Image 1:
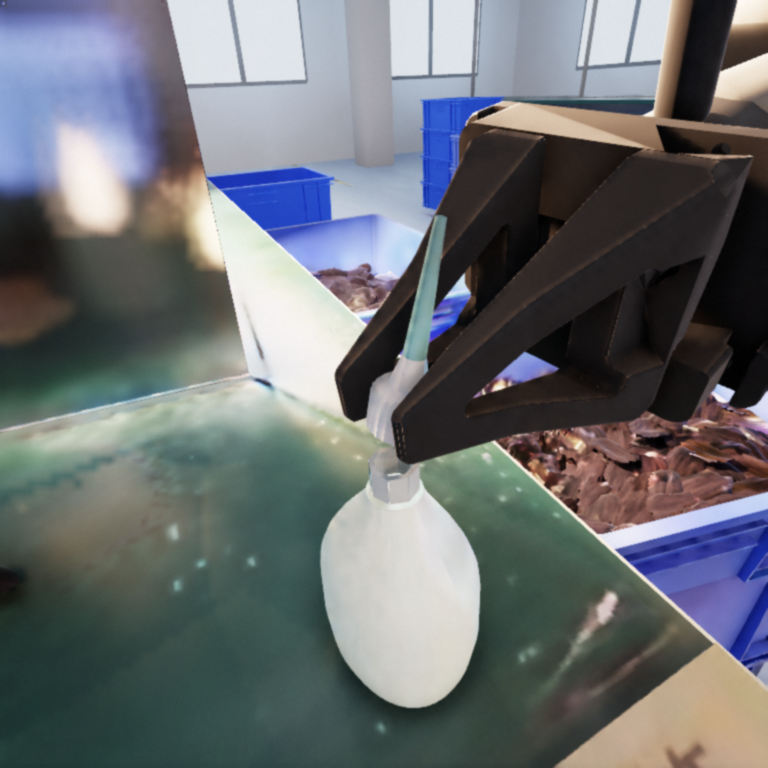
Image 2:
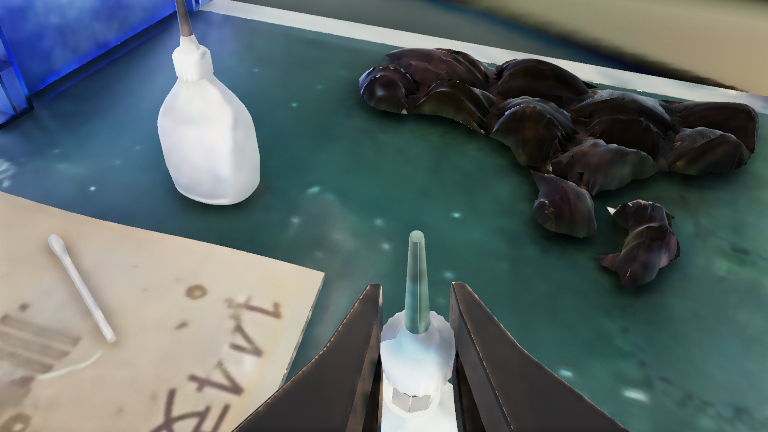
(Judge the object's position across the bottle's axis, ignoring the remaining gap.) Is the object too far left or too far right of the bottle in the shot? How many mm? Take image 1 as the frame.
Right, 2.0 mm
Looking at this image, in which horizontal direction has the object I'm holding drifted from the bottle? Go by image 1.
To the right.
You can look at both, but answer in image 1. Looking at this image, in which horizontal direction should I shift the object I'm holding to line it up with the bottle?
To the left.
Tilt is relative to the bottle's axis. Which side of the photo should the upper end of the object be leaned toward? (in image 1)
The left.
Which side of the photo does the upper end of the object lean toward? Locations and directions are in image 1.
The right.
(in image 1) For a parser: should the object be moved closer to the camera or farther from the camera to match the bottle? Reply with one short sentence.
It should be moved closer to the camera.
